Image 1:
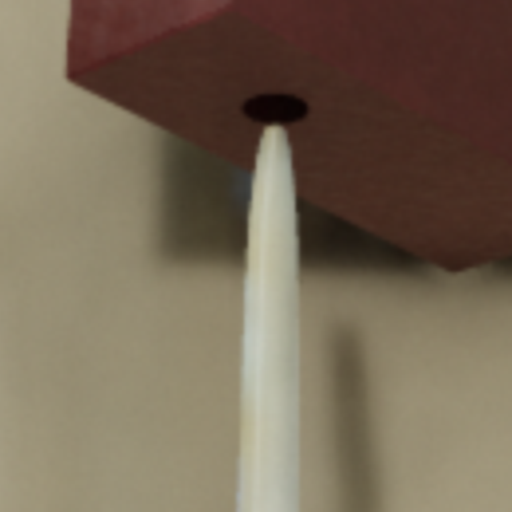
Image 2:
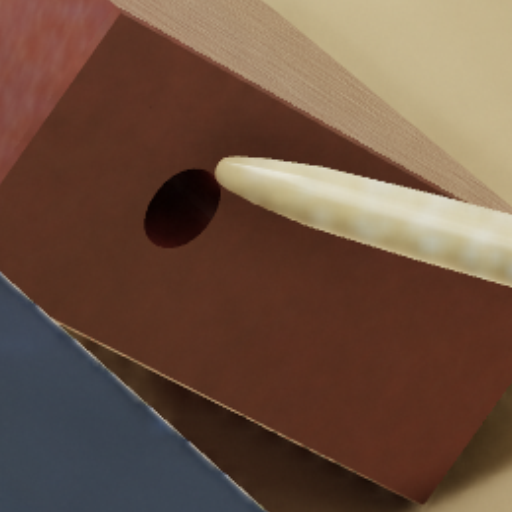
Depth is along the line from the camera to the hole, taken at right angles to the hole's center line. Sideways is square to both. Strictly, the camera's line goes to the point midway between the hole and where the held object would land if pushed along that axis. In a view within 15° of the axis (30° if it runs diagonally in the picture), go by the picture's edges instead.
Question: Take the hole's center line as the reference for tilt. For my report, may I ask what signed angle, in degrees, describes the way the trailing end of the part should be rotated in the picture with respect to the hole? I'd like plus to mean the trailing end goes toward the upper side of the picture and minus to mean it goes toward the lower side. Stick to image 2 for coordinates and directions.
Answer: -13°
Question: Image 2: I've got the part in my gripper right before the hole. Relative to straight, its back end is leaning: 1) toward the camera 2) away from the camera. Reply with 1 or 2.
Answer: 1
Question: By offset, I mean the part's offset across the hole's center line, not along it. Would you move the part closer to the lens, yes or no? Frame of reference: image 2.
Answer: No
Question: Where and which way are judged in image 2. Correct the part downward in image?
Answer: Yes
